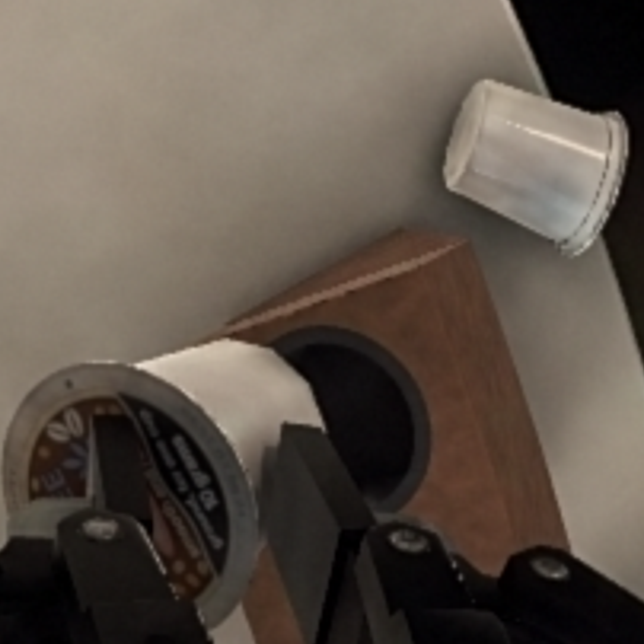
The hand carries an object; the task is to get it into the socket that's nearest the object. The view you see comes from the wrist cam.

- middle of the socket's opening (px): x=330, y=430
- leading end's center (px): x=242, y=428
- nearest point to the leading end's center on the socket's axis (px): x=223, y=515
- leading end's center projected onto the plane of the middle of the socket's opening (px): x=347, y=357
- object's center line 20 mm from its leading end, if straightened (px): x=195, y=459

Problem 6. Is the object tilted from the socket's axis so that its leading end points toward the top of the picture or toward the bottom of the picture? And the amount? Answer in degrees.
up, 1°

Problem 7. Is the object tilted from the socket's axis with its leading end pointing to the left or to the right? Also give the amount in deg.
right, 1°

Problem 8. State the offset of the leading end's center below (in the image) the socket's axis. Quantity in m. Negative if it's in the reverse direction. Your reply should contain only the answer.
-0.020

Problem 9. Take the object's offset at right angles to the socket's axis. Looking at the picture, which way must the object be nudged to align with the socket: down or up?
Down

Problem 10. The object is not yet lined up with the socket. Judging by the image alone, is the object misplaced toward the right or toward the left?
Toward the right

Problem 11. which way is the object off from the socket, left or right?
right
